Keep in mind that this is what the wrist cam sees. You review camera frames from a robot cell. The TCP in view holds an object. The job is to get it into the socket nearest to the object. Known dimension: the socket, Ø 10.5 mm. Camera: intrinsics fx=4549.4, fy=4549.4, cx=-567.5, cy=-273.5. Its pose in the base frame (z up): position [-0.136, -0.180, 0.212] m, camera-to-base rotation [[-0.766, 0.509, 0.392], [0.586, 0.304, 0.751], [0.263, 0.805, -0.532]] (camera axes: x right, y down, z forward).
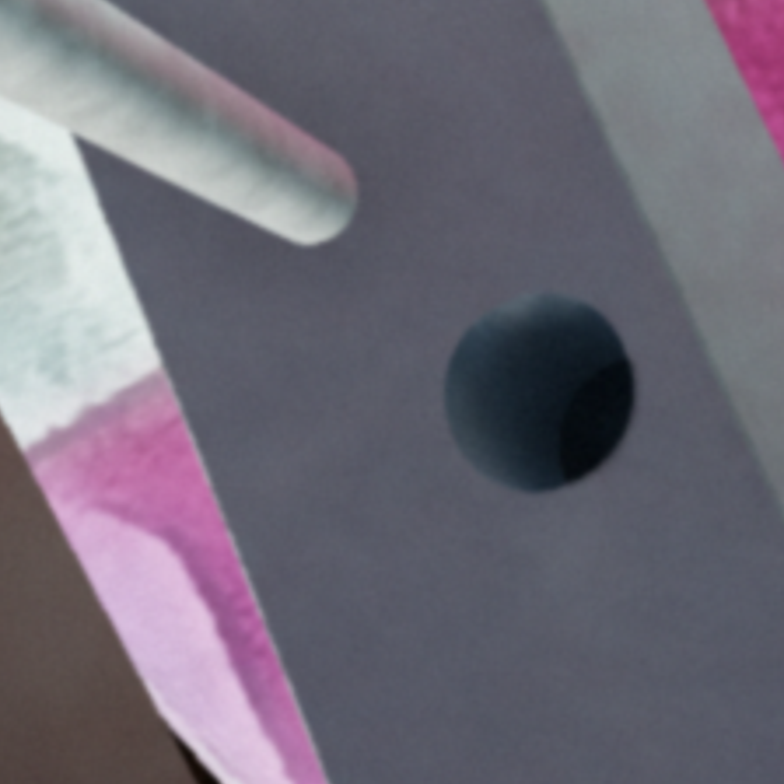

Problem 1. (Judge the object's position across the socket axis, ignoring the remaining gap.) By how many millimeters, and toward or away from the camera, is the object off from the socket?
1 mm toward the camera.
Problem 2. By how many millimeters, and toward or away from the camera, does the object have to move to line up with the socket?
1 mm away from the camera.
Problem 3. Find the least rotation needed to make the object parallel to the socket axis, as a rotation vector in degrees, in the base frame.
[7, 0, 7]
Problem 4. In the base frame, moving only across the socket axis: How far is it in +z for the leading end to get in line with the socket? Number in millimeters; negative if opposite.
2
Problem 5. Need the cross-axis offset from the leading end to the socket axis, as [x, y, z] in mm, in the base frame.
[3.4, 0.0, 1.7]
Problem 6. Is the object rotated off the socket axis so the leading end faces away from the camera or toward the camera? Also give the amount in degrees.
away, 10°
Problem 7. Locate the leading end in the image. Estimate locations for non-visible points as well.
(315, 198)
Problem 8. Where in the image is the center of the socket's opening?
(537, 391)
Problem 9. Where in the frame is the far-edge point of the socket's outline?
(454, 349)
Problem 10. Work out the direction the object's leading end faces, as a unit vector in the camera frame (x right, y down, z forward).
[0.45, 0.25, 0.85]
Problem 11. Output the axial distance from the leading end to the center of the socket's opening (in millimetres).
32 mm
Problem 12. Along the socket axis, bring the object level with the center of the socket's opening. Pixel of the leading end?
(580, 334)
